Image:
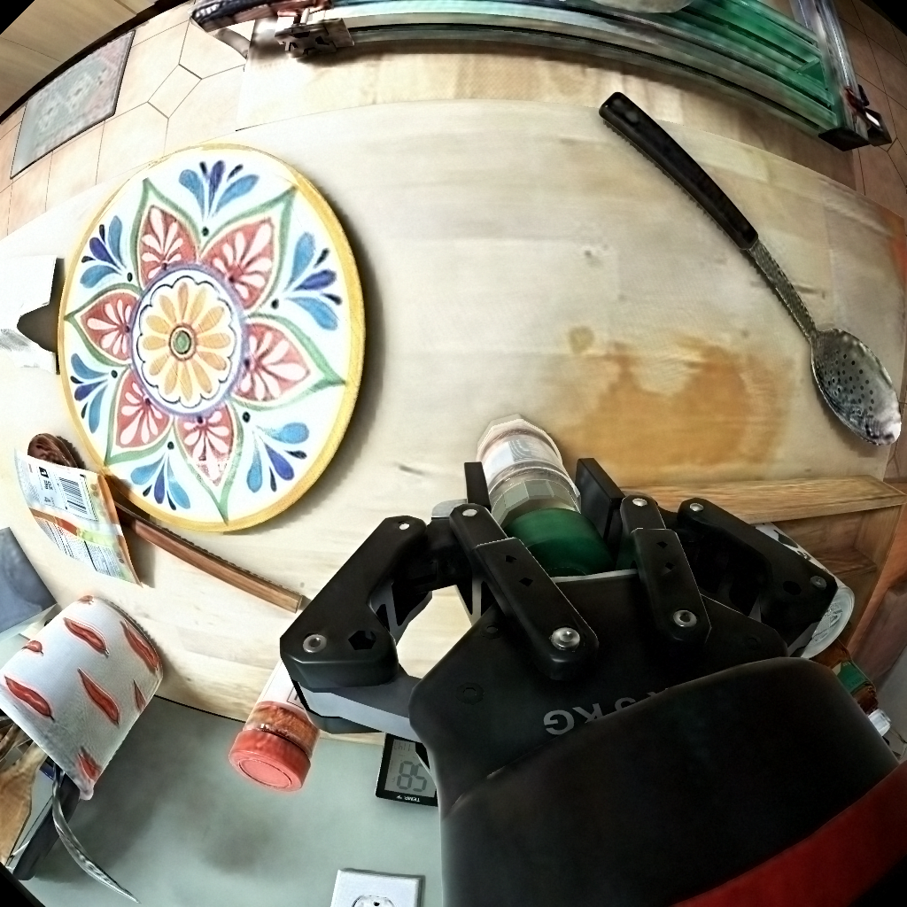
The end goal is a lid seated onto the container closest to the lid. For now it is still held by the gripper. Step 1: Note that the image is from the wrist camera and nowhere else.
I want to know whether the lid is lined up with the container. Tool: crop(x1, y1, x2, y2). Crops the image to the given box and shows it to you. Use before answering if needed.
crop(450, 430, 660, 640)
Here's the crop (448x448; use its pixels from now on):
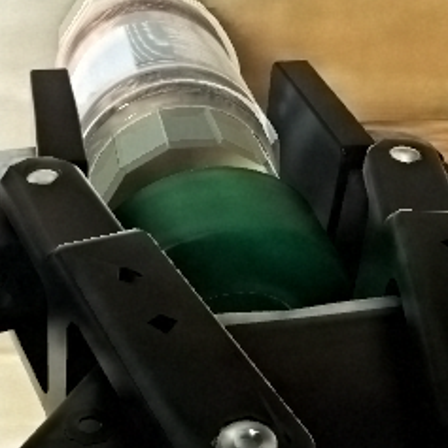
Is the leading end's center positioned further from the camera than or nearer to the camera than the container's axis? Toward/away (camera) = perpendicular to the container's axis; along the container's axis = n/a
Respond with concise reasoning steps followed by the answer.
Leading end at (203, 266), container at (192, 230)
Gap along the axis ≈ 8.5 mm
Pushed straight on, it lands at (196, 241)
Its miss has a component of 11.3 px further from the camera
Scale that way ≈ 5.0 px/mm
Offset = 11.3 / 5.0 = 2.3 mm
=> further
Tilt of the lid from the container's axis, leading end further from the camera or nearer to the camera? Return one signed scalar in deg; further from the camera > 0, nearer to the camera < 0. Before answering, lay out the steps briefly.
If it were straight, the lid would be seen about 33° from end-on
It's seen about 42° from end-on
Its rear end leans 42 - 33 = 9° further from the camera, so its leading end points nearer to the camera
=> -9
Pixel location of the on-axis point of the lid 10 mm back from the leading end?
(215, 307)
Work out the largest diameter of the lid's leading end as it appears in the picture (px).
245
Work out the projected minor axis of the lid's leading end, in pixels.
180
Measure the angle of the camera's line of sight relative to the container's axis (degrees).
31
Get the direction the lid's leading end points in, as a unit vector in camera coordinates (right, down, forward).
[-0.01, -0.44, 0.90]
